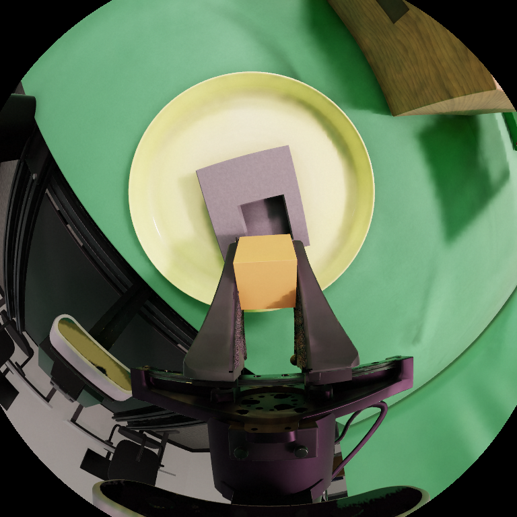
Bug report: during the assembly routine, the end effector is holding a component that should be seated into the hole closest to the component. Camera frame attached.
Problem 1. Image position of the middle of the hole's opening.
[266, 222]
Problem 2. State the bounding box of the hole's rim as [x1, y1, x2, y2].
[237, 194, 293, 249]
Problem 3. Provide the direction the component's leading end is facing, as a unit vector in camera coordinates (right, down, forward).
[0.02, -0.50, 0.87]
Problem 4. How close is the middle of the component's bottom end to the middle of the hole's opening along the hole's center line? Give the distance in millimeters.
Can't tell exactly from nearly end-on: probably 3 to 17 mm. A look from the side would help.
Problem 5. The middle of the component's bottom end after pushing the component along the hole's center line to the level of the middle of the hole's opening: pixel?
[265, 249]
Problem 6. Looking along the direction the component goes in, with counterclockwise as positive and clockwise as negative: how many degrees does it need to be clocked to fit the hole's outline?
10°
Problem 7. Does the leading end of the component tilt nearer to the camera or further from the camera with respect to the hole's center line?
Nearer
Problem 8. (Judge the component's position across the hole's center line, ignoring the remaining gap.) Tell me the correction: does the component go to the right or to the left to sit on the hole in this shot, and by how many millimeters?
To the right, 1.3 millimeters
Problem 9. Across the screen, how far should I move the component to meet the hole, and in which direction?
1.3 mm to the right
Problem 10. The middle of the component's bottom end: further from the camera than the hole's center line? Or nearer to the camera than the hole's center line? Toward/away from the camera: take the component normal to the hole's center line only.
Further
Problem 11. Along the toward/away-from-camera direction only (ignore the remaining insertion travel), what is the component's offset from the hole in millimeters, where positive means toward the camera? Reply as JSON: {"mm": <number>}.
{"mm": -18.7}
